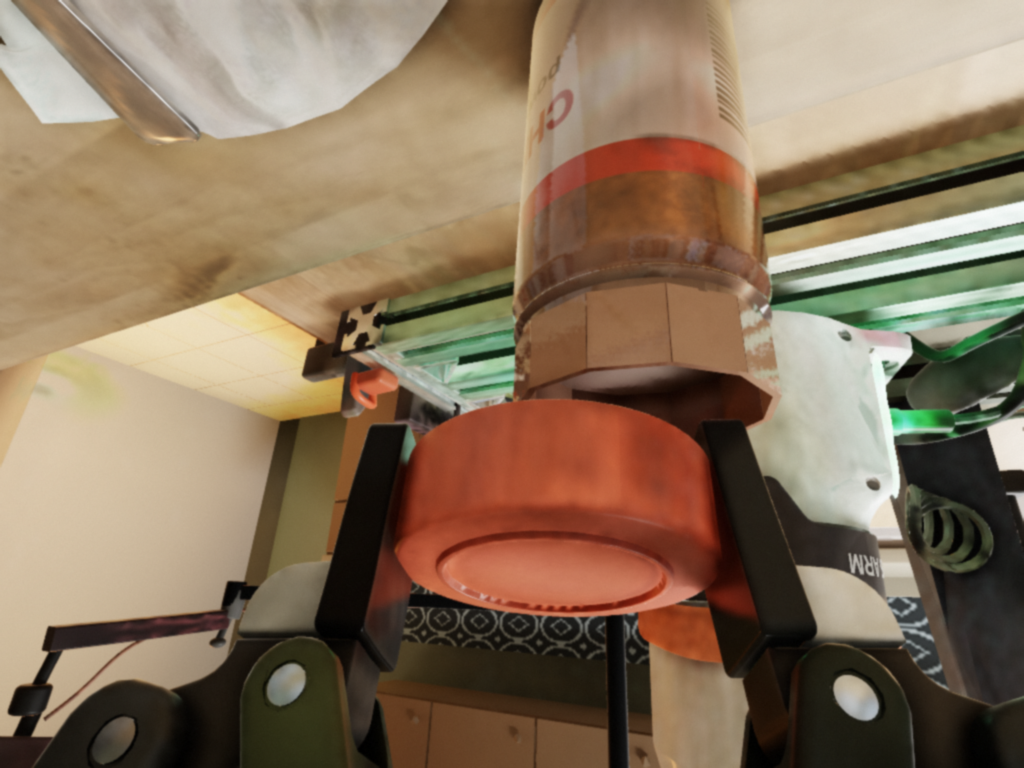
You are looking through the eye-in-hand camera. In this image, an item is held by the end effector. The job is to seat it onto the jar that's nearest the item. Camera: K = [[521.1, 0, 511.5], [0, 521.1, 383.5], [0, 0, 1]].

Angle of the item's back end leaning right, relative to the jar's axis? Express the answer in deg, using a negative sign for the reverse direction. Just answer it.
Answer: 1

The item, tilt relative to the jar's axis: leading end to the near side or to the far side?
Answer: Far side

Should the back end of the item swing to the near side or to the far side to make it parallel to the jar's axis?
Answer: Far side

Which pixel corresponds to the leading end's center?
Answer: (555, 484)

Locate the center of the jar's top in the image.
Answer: (639, 415)

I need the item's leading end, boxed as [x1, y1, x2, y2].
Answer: [407, 397, 710, 540]

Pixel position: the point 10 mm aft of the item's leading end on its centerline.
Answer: (555, 535)

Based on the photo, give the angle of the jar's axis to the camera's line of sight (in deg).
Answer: 71

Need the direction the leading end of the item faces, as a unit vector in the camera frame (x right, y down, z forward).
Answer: [0.06, -0.79, 0.61]

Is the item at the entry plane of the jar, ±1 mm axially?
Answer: No

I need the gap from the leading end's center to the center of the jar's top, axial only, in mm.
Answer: 13.9

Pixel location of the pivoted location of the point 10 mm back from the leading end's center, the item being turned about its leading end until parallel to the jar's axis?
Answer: (554, 538)
